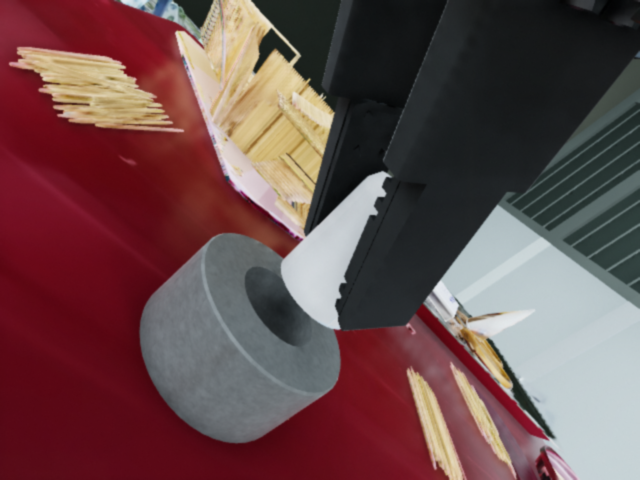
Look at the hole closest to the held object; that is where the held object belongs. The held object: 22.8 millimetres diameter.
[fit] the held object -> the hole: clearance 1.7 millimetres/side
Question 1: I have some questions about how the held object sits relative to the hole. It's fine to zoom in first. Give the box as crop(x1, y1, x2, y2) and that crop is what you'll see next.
crop(160, 190, 370, 400)
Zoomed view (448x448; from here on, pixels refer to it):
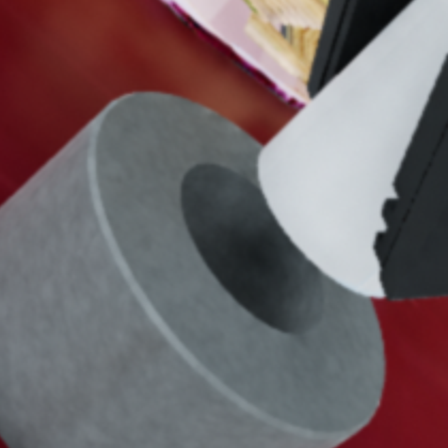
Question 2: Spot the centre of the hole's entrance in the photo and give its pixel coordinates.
[256, 244]
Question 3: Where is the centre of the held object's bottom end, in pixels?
[332, 215]
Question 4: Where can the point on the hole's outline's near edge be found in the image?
[213, 276]
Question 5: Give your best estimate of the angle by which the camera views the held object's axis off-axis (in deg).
64
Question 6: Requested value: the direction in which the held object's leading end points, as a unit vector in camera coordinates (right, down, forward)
[-0.66, 0.66, 0.34]
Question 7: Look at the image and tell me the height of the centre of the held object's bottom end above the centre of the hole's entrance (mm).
13
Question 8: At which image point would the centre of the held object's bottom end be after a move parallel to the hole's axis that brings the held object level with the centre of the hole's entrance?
[255, 276]
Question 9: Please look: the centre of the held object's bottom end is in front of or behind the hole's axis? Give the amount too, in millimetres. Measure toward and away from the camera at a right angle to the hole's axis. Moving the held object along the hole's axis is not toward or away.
5 mm in front
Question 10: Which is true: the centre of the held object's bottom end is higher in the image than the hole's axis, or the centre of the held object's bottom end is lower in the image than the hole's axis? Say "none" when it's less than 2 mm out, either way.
lower
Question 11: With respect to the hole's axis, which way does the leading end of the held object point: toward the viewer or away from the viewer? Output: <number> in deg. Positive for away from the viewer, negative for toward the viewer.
5
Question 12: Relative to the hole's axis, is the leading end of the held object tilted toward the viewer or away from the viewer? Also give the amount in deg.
5° away
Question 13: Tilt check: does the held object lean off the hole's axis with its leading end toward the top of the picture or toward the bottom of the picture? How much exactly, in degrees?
4° down
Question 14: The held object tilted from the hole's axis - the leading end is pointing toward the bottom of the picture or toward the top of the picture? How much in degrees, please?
4° down
